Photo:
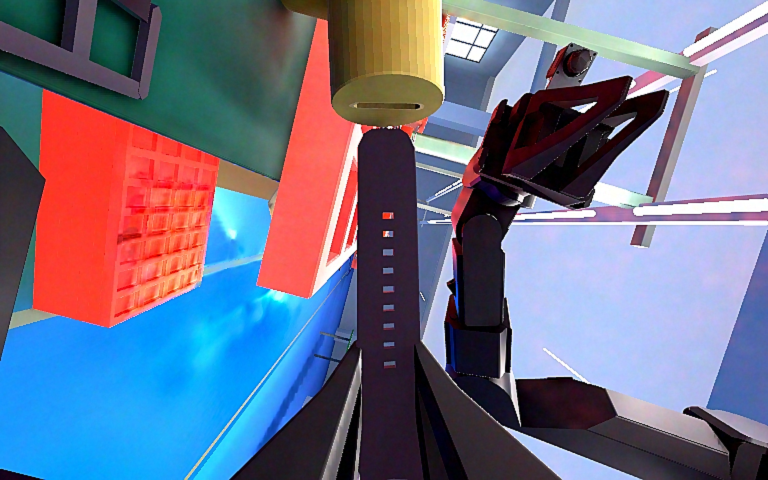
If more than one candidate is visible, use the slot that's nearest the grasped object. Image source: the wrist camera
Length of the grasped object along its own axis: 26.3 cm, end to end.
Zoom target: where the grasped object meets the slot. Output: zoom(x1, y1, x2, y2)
zoom(260, 40, 520, 300)
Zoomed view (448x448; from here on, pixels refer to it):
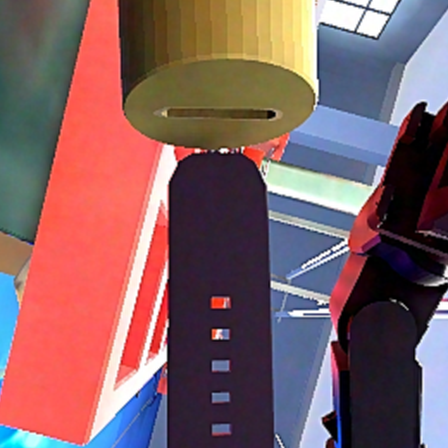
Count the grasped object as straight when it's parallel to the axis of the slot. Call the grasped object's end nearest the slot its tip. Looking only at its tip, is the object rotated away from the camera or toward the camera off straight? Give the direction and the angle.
Away from the camera, 2°
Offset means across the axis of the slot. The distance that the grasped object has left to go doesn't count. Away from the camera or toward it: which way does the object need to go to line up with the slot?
toward
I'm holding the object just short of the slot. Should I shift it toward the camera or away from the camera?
I should shift it toward the camera.
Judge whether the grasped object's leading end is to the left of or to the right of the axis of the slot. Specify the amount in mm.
0.9 mm left
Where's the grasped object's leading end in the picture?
(216, 154)
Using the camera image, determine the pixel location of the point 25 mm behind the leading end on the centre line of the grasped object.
(221, 277)
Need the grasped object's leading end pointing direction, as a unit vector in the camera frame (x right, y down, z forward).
[-0.03, -1.00, 0.01]
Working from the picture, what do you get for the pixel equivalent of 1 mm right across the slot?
5.2
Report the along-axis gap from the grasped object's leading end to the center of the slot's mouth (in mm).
5.6
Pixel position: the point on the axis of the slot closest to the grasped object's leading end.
(220, 142)
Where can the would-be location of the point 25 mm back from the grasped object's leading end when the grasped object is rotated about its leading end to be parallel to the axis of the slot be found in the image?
(221, 277)
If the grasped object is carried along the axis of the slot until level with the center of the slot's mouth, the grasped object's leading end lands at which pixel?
(215, 126)
